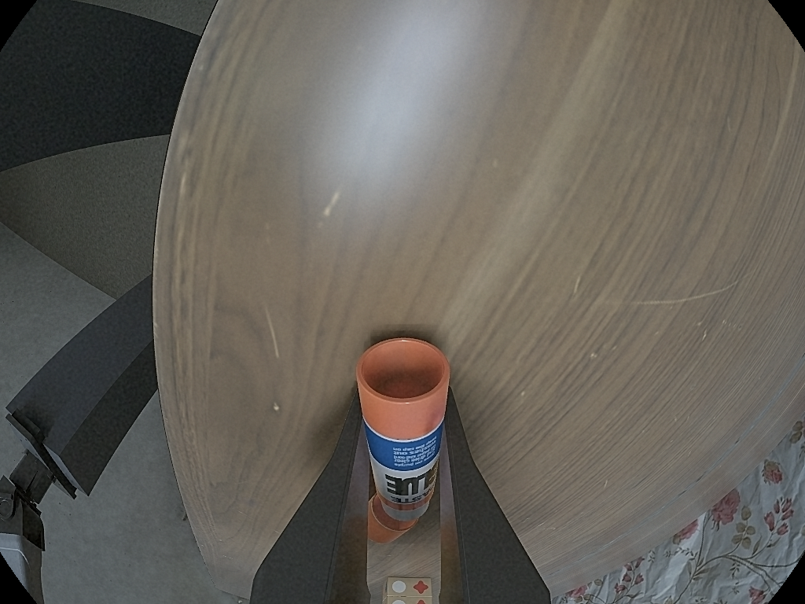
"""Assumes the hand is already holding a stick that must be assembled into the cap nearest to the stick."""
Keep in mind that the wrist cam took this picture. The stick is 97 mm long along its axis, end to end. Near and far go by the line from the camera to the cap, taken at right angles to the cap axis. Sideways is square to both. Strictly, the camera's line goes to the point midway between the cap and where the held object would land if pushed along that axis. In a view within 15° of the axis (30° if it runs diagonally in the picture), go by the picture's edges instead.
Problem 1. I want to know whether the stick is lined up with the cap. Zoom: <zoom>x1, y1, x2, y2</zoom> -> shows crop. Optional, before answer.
<zoom>350, 334, 620, 604</zoom>
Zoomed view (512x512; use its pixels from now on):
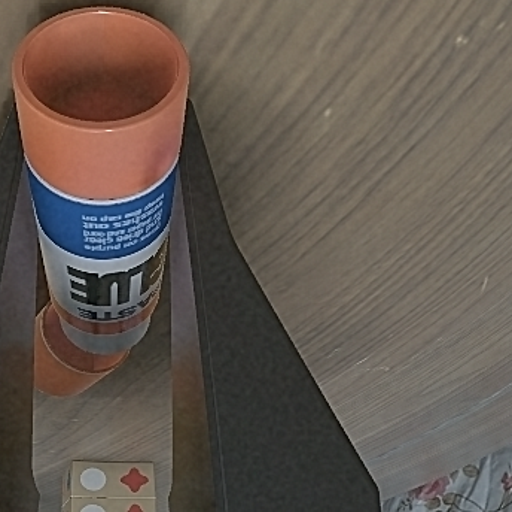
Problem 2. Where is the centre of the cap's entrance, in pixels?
(88, 329)
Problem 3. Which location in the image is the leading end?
(105, 314)
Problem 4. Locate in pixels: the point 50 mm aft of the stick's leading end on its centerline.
(103, 223)
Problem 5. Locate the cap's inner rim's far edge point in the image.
(113, 305)
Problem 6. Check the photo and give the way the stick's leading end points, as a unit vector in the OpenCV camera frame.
[0.01, 0.84, 0.54]
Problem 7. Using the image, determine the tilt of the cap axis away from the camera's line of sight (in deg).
33 degrees
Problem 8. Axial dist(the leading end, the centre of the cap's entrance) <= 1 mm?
no
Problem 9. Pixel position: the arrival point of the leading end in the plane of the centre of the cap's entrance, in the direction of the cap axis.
(87, 330)
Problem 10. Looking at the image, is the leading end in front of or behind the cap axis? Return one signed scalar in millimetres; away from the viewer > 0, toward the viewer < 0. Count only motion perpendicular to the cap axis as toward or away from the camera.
-0.3
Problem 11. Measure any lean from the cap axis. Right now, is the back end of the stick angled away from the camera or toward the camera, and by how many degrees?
Toward the camera, 19 degrees
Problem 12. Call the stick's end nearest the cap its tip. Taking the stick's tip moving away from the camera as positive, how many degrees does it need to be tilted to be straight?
-19°
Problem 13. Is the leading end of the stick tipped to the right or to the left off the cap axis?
right
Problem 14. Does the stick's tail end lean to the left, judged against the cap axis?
yes
